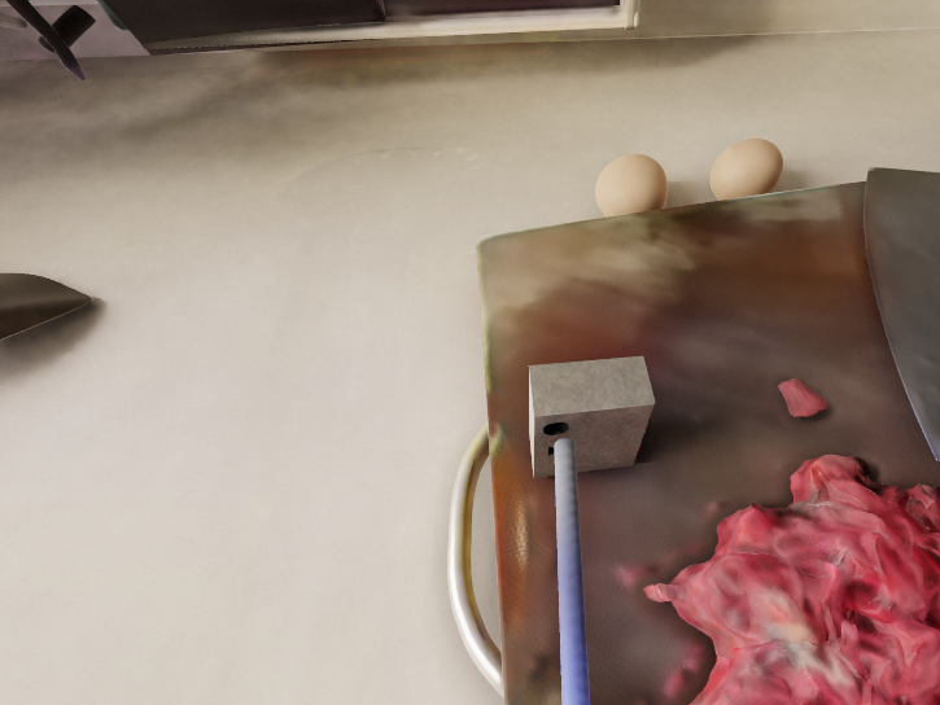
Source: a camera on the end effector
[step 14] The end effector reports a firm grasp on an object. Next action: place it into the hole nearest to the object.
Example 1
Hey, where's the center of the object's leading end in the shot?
(564, 442)
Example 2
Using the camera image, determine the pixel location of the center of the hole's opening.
(555, 428)
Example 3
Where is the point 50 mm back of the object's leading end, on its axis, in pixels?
(571, 602)
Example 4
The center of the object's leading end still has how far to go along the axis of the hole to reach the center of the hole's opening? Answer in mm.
6.3 mm
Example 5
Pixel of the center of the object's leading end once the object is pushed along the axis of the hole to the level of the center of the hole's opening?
(562, 425)
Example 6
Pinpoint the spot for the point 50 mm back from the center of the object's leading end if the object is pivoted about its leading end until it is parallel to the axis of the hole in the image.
(586, 606)
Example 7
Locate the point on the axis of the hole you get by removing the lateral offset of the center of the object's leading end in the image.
(558, 445)
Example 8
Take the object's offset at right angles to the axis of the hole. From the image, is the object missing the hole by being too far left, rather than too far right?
No
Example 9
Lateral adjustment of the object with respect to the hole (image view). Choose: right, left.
Left
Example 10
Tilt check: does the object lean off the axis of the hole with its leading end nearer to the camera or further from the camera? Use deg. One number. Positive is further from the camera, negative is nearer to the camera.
8
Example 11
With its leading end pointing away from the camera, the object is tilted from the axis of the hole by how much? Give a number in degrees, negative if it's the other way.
8
